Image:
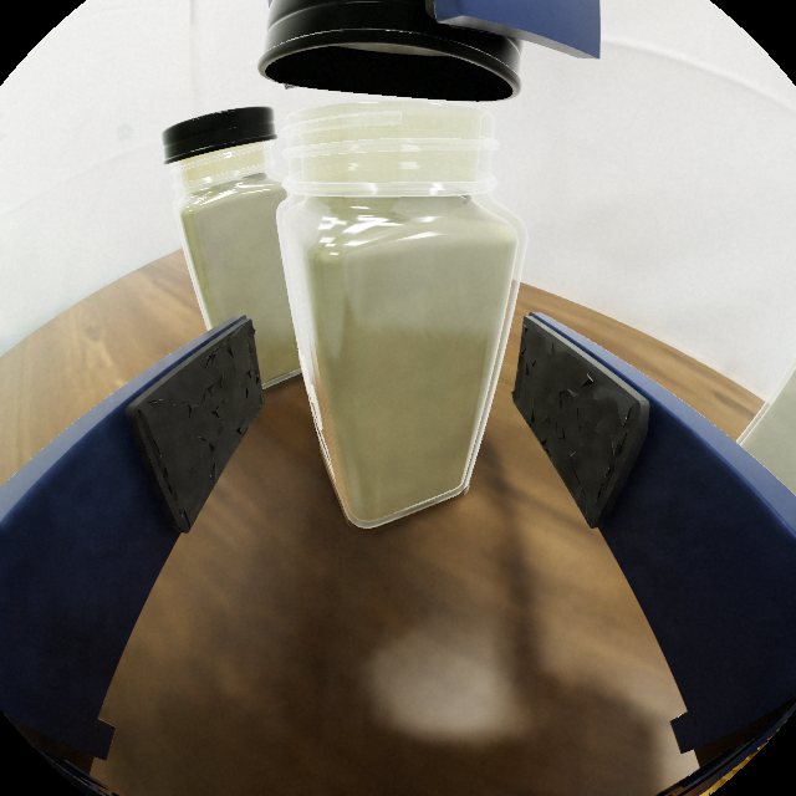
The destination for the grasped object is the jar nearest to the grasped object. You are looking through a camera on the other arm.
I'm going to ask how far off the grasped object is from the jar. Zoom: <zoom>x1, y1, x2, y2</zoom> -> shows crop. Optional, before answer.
<zoom>140, 0, 580, 440</zoom>
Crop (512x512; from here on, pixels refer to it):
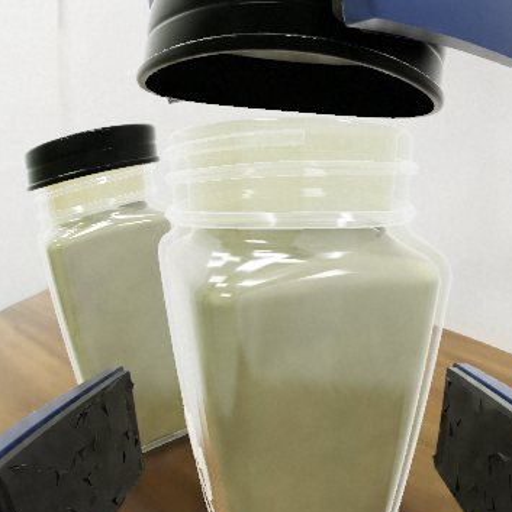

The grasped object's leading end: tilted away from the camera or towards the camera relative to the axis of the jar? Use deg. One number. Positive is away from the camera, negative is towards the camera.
-3.7

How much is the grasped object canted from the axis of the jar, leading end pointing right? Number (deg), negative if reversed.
-5.7

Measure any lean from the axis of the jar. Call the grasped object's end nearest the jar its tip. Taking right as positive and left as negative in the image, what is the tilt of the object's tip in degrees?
-5.7°

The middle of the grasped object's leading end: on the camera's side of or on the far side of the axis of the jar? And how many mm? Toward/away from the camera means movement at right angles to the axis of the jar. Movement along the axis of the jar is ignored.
Hard to tell from this view: probably between 14.0 mm to the camera's side and 1.0 mm to the far side. A closer look or another angle would help.
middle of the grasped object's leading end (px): (290, 90)
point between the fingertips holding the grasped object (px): (314, 62)
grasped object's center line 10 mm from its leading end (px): (297, 31)
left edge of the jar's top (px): (171, 134)
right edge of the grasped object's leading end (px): (435, 116)
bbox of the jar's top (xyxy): [168, 115, 412, 134]
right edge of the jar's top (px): (410, 133)
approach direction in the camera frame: [-0.01, 0.72, 0.69]
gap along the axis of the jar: 5.2 mm
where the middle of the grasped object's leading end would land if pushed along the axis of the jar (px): (290, 123)
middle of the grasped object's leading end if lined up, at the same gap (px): (291, 94)
